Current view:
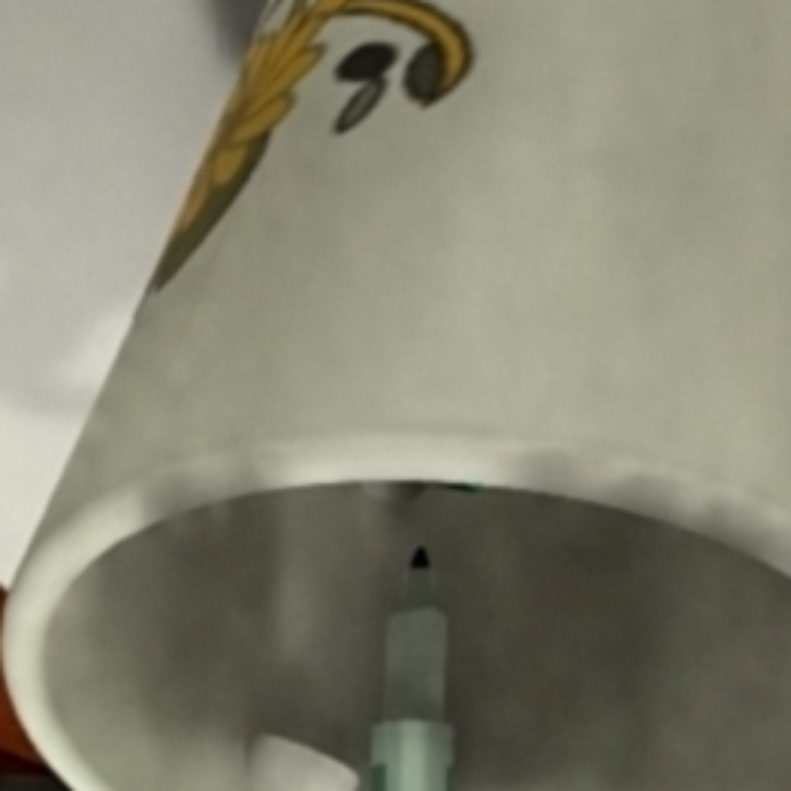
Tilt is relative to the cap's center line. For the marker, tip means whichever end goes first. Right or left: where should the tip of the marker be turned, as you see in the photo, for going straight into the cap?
right
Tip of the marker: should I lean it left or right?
Right.
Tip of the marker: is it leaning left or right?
Left.
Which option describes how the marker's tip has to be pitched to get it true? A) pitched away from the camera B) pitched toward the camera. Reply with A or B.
B
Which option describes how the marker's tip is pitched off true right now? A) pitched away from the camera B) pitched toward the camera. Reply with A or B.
A
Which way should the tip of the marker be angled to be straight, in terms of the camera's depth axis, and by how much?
Toward the camera, 14°
